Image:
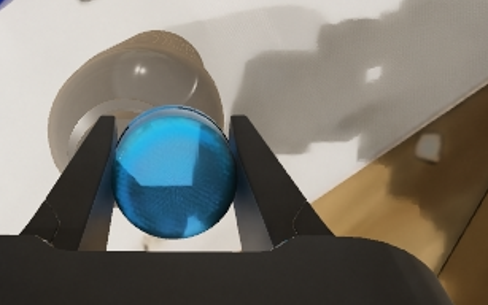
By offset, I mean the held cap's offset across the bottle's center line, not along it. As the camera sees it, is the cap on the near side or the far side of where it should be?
the near side

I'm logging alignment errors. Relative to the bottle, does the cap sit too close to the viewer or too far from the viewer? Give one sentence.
It sits too close to the viewer.

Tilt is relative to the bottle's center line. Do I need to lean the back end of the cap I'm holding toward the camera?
No.

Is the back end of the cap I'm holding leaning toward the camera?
Yes.

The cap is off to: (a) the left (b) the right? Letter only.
b

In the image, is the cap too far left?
No

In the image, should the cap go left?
Yes
